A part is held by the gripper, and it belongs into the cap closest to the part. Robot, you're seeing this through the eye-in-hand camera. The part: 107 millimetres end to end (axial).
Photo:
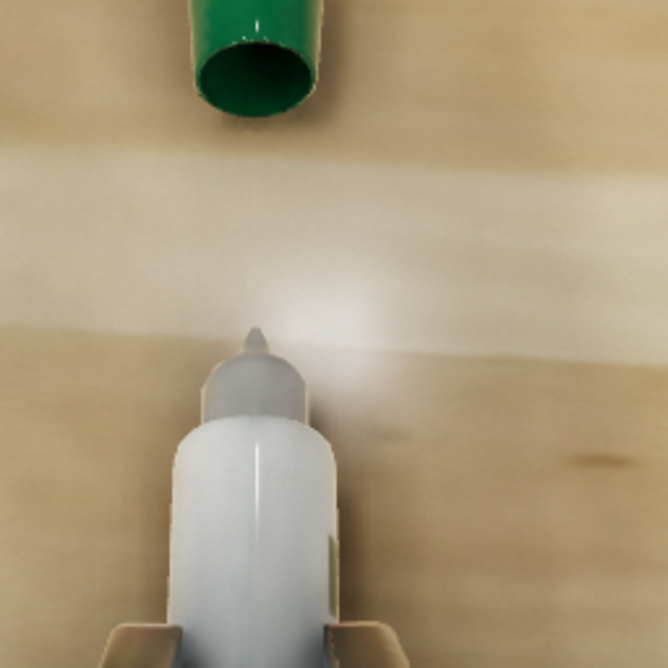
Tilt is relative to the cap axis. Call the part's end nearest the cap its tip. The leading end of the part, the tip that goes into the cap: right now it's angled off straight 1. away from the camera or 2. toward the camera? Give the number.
1
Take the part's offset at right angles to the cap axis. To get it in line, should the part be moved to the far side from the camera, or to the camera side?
To the camera side, 2.0 mm.
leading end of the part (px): (255, 329)
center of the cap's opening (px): (255, 80)
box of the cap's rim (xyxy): [199, 42, 311, 115]
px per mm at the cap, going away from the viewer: 5.3
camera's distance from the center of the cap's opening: 17.3 cm
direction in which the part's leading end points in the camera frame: [0.03, -0.91, 0.42]
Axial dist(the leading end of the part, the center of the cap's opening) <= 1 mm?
no
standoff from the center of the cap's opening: 33.3 mm
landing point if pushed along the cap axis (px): (257, 91)
